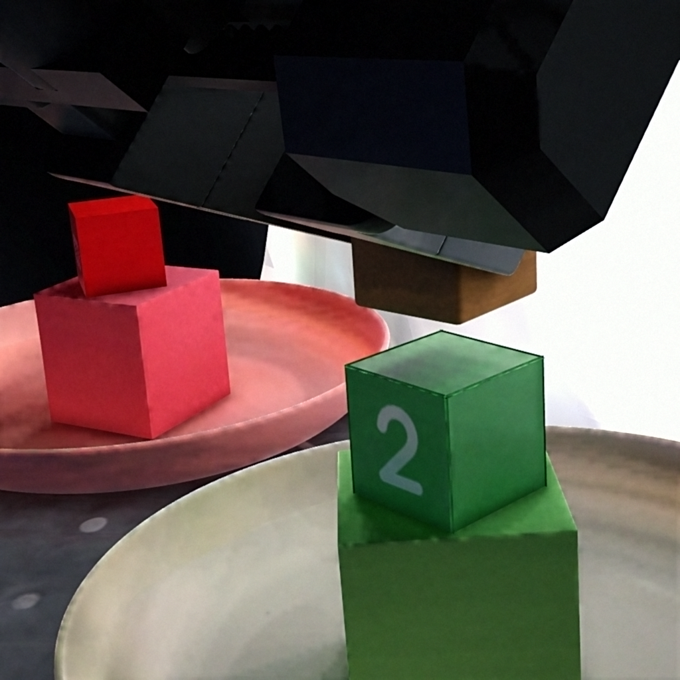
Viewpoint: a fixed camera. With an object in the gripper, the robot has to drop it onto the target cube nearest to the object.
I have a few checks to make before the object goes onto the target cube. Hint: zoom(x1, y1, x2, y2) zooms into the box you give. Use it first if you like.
zoom(270, 140, 610, 480)
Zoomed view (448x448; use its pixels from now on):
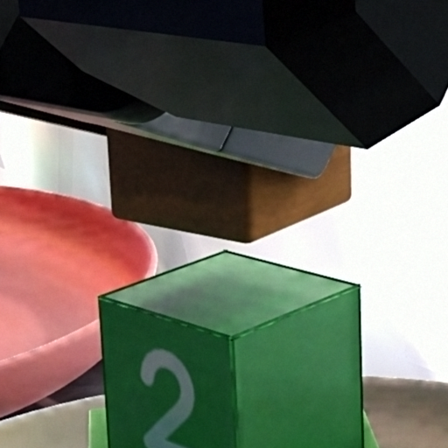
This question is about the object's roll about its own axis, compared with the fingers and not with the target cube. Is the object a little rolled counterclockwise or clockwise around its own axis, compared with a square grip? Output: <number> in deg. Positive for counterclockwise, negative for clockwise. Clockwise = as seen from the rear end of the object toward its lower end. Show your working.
Across its lower end, its midline runs from (165, 198) to (304, 223)
Square in the fingers, that would run from (170, 197) to (299, 225)
So it's rolled about 5° counterclockwise
Final answer: 5
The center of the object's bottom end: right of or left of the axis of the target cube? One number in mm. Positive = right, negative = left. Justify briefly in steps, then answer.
Lower end at (232, 210), target cube at (228, 292)
Gap along the axis ≈ 11.1 mm
Pushed straight on, it lands at (235, 274)
Its miss has a component of 7.5 px right
Scale that way ≈ 6.07 px/mm
Offset = 7.5 / 6.07 = 1.2 mm
Final answer: 1.2
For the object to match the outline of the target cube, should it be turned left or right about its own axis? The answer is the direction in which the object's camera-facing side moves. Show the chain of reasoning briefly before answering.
Across its lower end, its midline runs from (165, 198) to (304, 223)
Matched to the target cube, that would run from (170, 196) to (298, 225)
So it's rolled about 6° right
Final answer: Left
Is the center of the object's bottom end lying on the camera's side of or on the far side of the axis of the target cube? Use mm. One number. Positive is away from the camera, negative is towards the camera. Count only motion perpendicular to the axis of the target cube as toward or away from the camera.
8.9
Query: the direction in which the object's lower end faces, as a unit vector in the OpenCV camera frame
[0.06, 0.95, 0.31]
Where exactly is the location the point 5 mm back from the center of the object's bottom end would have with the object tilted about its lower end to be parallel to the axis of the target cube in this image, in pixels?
(230, 181)
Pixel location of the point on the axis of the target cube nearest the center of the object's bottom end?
(225, 226)
